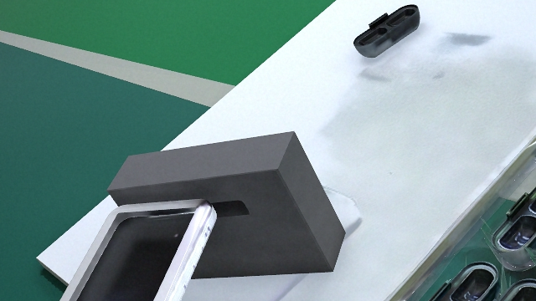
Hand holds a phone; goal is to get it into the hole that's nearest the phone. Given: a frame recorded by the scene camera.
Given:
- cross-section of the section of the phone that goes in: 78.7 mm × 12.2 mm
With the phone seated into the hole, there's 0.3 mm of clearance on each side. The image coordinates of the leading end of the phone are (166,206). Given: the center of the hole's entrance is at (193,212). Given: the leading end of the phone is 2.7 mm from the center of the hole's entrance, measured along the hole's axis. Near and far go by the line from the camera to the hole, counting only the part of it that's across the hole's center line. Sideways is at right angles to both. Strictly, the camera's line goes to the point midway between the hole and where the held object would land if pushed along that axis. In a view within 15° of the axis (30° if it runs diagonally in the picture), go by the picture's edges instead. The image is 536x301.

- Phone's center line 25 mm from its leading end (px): (151,235)
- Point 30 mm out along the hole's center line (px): (176,246)
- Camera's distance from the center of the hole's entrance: 52.1 cm
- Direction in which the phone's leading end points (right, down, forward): [0.28, -0.67, 0.69]
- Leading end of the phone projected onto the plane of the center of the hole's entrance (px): (167,203)
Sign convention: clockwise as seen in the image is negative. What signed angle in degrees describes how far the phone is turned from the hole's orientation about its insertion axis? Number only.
-3
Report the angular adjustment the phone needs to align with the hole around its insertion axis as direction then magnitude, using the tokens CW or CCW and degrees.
CCW 3
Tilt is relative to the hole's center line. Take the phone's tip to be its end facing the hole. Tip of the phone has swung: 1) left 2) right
1
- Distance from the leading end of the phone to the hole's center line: 18.1 mm
